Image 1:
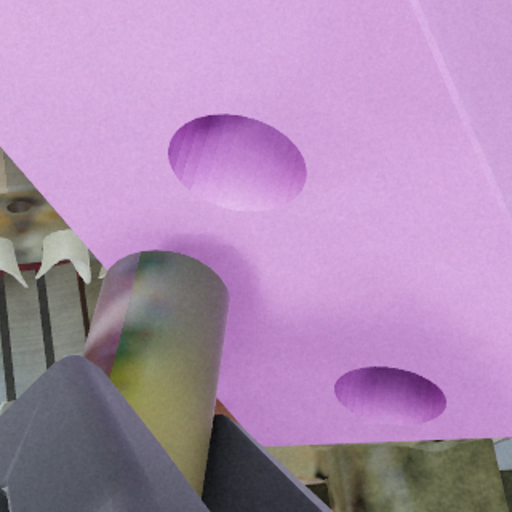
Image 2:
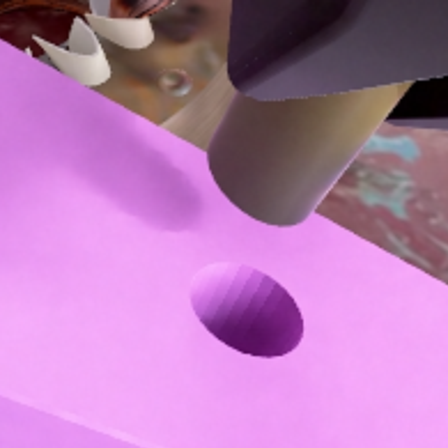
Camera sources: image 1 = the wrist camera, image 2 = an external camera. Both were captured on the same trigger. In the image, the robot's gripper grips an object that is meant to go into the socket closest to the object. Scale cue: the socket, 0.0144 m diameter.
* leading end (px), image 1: (166, 294)
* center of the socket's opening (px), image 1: (236, 165)
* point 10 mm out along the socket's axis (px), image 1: (215, 240)
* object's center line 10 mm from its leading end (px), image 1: (149, 372)
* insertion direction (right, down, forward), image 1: [0.23, -0.76, 0.61]
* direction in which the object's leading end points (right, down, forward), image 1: [0.14, -0.69, 0.71]
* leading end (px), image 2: (262, 177)
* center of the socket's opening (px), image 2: (249, 308)
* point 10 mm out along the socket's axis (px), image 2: (282, 251)
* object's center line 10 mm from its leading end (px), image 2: (303, 114)
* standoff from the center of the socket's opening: 12.0 mm
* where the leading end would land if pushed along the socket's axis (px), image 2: (226, 251)
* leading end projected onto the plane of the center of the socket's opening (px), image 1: (192, 206)
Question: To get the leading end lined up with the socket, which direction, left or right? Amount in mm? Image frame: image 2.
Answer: 5.6 mm right
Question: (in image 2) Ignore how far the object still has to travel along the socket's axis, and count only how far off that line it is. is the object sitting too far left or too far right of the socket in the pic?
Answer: too far left
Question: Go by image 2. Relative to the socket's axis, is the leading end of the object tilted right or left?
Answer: left
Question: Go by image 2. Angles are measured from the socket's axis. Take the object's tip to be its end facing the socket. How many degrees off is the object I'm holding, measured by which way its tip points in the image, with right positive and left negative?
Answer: -5°
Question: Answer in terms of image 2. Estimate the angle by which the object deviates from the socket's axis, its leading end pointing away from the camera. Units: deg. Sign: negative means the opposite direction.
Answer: 7
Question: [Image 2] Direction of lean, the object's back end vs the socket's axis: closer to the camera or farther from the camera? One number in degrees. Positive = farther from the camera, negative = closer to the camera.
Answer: -7
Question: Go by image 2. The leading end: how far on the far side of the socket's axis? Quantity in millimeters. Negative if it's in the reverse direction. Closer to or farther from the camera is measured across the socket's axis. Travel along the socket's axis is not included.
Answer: 7.2
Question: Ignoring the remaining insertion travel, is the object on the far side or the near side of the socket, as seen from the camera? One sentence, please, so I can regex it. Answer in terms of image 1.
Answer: It is on the far side.
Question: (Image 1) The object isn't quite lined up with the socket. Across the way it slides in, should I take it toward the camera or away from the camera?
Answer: toward
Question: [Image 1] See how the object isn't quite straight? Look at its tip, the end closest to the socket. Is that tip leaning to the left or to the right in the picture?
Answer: Left
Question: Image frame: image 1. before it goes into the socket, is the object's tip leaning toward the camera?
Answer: no
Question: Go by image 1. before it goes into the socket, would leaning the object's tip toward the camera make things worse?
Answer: no
